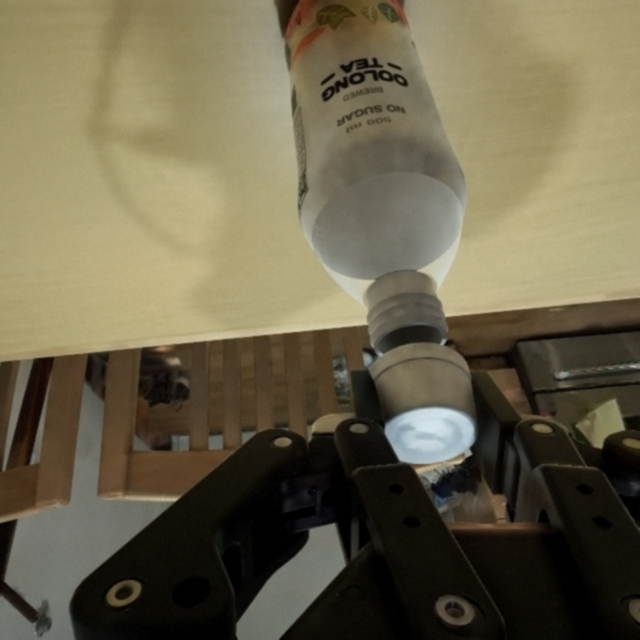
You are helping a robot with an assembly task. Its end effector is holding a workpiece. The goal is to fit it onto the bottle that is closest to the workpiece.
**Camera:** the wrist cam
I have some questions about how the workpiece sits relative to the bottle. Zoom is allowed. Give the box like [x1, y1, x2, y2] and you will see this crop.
[300, 300, 500, 500]
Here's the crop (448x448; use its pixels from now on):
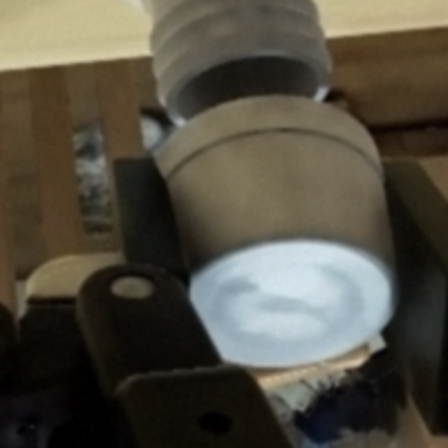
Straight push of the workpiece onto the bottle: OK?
No. Tilt the workpiece's tail end 15 deg away from the camera, pivoting on its leading end. Shift the workpiece 1 mm towards the camera. Then slide it straight on.
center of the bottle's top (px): (247, 95)
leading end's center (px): (263, 174)
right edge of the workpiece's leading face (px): (377, 155)
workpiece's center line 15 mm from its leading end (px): (277, 257)
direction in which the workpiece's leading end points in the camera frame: [0.01, -0.66, 0.75]
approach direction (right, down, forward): [-0.08, -0.83, 0.56]
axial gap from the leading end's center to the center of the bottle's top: 13 mm
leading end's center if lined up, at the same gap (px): (263, 171)
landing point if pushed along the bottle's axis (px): (247, 98)
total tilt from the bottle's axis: 15 deg
